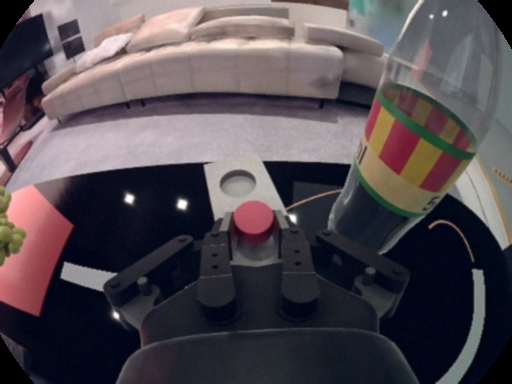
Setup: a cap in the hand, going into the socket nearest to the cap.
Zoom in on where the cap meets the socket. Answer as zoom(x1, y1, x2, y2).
zoom(220, 190, 320, 290)
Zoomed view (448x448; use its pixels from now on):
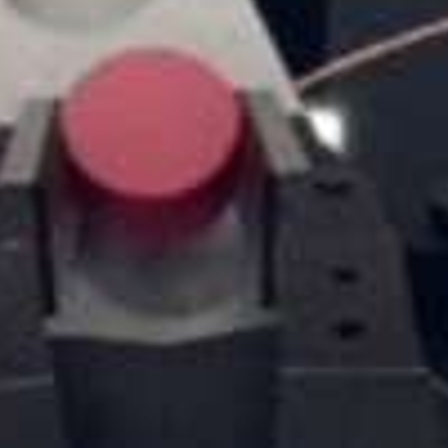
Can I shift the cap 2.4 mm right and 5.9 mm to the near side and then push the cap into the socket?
Yes. It's already straight, so go ahead.
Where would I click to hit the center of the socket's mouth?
(168, 223)
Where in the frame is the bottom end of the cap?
(152, 166)
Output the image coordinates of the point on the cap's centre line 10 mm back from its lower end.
(151, 137)
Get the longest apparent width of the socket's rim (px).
201 px
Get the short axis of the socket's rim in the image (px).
180 px
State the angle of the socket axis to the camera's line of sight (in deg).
25.3°
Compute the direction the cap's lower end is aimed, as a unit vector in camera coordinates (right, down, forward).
[0.01, 0.61, 0.79]
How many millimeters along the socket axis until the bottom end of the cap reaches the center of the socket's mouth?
10.9 mm
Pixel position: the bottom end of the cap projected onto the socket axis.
(167, 196)
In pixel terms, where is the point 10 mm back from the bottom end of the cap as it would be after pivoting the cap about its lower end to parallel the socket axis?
(150, 136)
